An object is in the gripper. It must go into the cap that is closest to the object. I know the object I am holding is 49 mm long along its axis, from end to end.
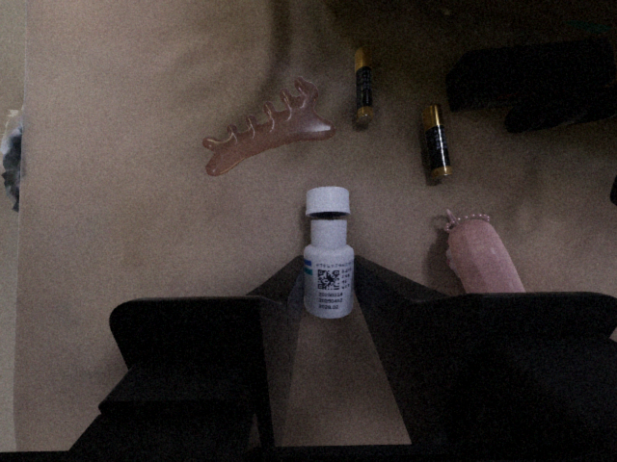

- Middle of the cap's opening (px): [327, 214]
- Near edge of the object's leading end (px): [328, 220]
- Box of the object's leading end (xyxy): [310, 219, 346, 220]
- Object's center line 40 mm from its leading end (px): [328, 292]
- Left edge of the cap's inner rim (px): [309, 215]
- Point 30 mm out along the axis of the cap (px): [328, 268]
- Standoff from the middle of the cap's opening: 3.6 mm
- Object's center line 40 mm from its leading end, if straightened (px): [330, 296]
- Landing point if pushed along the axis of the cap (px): [328, 213]
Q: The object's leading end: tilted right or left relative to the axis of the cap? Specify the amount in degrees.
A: Right, 1 degree
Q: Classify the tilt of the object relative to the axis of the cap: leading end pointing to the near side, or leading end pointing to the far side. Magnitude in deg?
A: Near side, 8 degrees
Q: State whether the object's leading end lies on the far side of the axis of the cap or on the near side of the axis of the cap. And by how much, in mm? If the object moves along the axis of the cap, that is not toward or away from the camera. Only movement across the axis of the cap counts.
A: Can't tell exactly from this view: probably between 15.0 mm to the near side and 2.0 mm to the far side. I'd look again from closer, or from another side.
